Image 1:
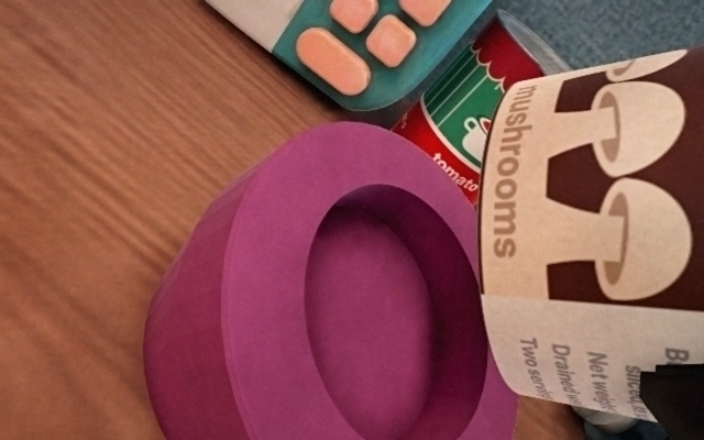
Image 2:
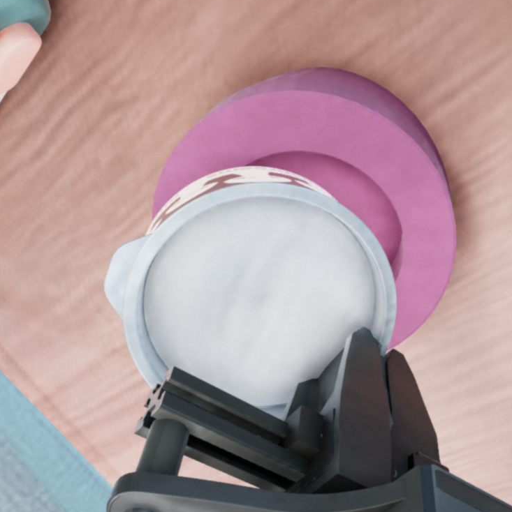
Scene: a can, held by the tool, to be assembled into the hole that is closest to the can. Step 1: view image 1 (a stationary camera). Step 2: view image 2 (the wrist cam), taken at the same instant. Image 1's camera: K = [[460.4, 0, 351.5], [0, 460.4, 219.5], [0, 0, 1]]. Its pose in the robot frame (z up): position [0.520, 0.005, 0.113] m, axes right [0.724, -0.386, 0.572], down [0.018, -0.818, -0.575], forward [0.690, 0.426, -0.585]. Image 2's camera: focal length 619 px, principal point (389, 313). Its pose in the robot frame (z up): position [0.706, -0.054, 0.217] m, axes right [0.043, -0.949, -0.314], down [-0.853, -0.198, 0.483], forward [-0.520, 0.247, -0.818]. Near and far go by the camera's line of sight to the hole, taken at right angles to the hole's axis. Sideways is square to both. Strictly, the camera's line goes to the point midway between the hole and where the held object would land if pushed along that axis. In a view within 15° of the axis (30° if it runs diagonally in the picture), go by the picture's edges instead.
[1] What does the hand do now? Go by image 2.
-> Tilt the can's tail end 11° left and 15° to the far side, pivoting on its leading end. Move the can 11.3 mm right and 1.6 mm to the far side. Then push it straight in.
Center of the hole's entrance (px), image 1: (411, 309)
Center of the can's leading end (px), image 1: (529, 236)
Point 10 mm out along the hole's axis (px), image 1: (442, 302)
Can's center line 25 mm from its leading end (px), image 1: (668, 235)
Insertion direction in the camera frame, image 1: [-0.66, 0.29, 0.69]
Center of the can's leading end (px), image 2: (257, 278)
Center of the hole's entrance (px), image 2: (305, 247)
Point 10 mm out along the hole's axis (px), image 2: (302, 260)
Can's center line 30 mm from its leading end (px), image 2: (265, 314)
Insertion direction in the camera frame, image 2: [0.00, -0.52, 0.85]
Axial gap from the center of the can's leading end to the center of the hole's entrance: 33.0 mm
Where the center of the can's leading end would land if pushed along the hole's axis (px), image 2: (274, 233)
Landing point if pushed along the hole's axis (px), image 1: (415, 268)
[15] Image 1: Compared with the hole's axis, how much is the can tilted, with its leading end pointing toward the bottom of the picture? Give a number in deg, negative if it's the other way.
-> -15
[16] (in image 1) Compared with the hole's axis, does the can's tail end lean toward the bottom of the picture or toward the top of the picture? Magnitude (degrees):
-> Down, 15°
